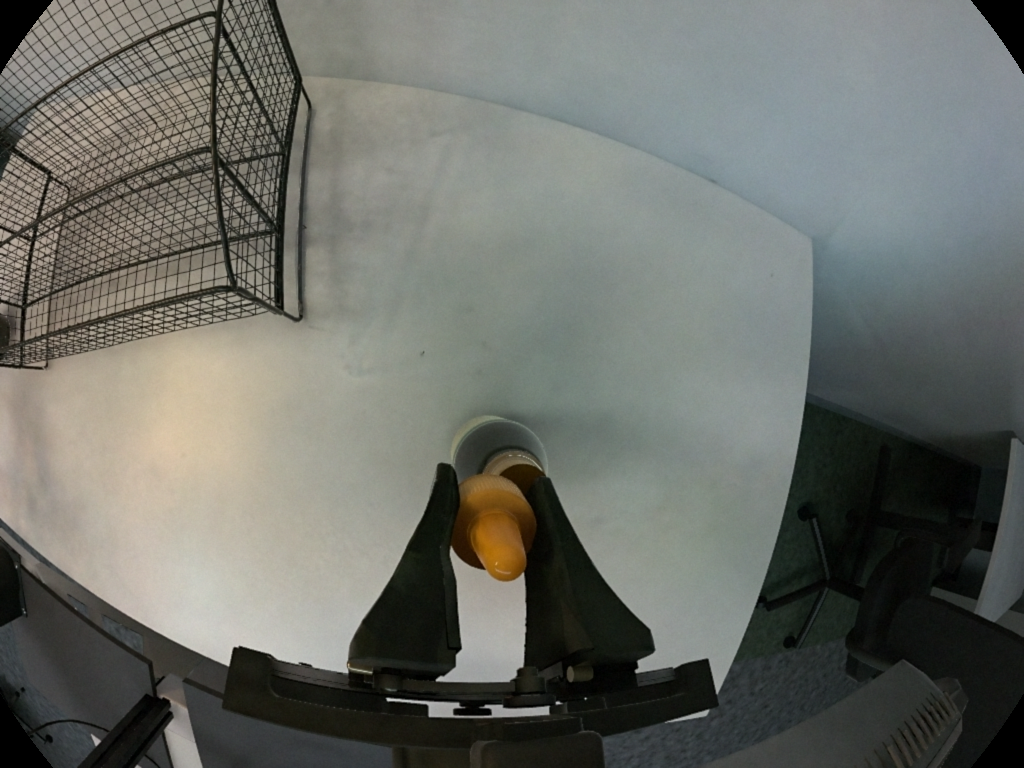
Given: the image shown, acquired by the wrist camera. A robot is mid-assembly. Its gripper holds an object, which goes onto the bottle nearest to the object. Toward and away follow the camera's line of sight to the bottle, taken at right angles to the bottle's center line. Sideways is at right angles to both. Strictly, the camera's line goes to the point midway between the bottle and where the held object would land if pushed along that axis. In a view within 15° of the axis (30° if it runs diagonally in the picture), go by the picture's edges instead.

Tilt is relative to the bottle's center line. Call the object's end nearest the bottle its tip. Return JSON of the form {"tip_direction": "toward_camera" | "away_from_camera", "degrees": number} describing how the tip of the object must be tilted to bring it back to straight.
{"tip_direction": "away_from_camera", "degrees": 5}

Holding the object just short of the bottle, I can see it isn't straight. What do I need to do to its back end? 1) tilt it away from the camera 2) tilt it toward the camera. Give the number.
2

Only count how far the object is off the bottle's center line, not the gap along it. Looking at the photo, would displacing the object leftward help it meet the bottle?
No

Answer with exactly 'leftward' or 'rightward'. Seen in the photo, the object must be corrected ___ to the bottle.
rightward

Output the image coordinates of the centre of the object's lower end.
[485, 512]

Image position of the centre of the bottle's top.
[521, 492]

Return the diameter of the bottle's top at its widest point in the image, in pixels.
59

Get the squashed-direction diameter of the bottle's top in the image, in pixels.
56

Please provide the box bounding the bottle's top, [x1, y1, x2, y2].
[492, 463, 550, 520]

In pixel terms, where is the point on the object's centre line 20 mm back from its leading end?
[493, 533]

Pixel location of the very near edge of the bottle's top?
[507, 467]

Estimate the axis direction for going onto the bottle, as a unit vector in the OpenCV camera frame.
[-0.16, 0.04, 0.99]

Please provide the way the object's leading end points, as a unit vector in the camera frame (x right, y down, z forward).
[-0.20, -0.04, 0.98]

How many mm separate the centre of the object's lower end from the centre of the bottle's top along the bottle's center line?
19.4 mm

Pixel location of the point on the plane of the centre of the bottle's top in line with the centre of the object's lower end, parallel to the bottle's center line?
[481, 500]

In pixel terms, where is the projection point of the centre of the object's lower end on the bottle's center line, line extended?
[531, 503]

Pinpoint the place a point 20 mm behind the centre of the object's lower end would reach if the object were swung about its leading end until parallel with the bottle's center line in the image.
[491, 528]
